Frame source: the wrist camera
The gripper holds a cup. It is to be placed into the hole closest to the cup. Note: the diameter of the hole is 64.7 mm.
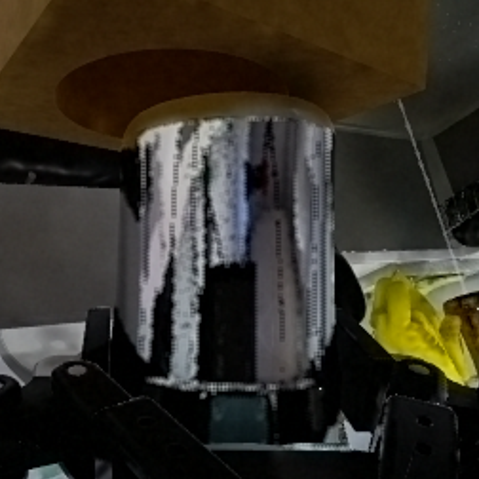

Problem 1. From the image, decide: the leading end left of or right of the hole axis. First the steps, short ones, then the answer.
Leading end at (225, 121), hole at (169, 105)
Gap along the axis ≈ 4.8 mm
Pushed straight in, it lands at (225, 104)
Its miss has a component of 55.9 px right
Scale that way ≈ 3.58 px/mm
Offset = 55.9 / 3.58 = 15.6 mm
Answer: right
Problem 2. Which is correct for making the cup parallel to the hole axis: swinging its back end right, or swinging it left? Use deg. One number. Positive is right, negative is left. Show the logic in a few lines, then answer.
Leading end at (225, 121)
50 mm back along its center line: (221, 300)
If it were straight, that would be at (219, 301)
The difference has a component of 2.1 px right
At about 3.5 px/mm, that's 2.1 / 3.5 = 0.6 mm
Its back end leans asin(0.6 / 50) = 1° that way, so its leading end points left
Answer: -1
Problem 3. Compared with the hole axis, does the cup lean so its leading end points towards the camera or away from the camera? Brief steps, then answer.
If it were straight, the cup would be seen about 71° from end-on
It's seen about 75° from end-on
Its back end leans 75 - 71 = 4° away from the camera, so its leading end points towards the camera
Answer: towards
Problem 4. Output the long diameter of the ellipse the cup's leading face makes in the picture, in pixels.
198
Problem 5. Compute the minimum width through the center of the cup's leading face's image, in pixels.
56
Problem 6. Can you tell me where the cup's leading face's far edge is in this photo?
(220, 144)
